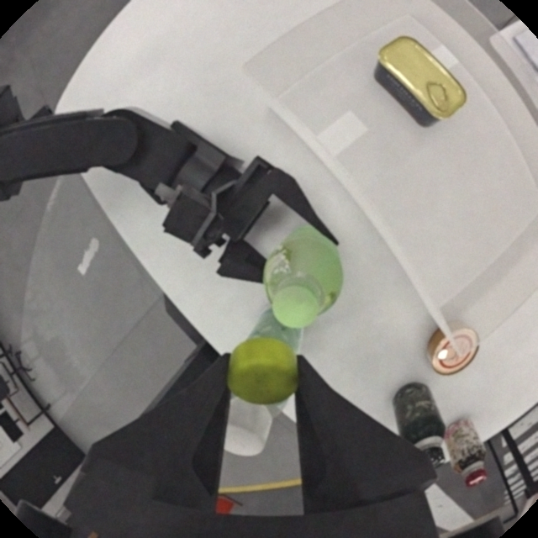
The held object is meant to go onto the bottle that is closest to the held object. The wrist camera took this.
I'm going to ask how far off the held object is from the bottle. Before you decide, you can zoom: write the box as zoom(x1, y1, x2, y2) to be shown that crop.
zoom(210, 220, 400, 410)
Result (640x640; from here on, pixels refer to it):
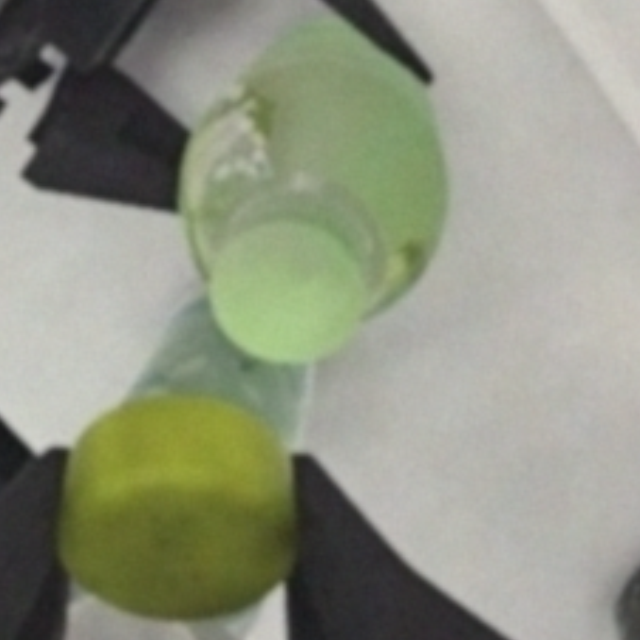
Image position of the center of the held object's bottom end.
(179, 481)
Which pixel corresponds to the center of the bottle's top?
(286, 295)
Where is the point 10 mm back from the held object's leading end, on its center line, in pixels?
(177, 536)
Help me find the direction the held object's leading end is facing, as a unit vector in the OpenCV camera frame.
[0.02, -0.38, 0.92]
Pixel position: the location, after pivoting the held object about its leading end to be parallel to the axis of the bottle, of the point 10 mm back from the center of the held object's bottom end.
(161, 529)
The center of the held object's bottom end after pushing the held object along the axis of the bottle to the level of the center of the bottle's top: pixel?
(228, 355)
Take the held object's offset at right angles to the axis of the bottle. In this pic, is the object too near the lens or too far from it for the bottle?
Too far
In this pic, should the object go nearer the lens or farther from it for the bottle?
Nearer
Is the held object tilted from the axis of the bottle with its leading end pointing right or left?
Left
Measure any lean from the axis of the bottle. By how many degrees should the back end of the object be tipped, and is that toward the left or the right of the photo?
12°, toward the left.
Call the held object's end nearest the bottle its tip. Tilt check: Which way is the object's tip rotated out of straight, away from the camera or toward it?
The tip is rotated 3° toward the camera.
